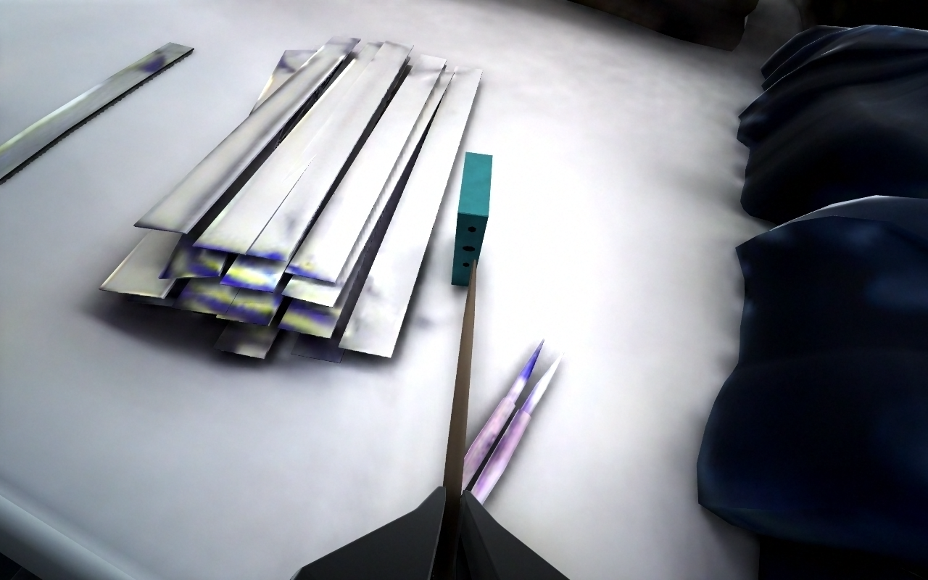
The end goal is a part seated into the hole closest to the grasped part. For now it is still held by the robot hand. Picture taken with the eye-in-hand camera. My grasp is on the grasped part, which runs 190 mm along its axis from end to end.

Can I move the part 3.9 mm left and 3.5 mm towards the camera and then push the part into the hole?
Yes. It's already straight, so go ahead.
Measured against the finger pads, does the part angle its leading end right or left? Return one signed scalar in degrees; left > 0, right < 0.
+4
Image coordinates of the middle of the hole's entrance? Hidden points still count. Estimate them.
(468, 248)
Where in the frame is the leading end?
(474, 260)
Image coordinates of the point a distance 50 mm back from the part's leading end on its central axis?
(466, 347)
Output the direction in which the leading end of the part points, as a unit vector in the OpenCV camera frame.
[0.10, -0.88, 0.47]
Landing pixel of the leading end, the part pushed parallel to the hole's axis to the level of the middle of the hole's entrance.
(475, 253)
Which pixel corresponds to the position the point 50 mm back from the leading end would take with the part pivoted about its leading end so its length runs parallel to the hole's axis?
(466, 347)
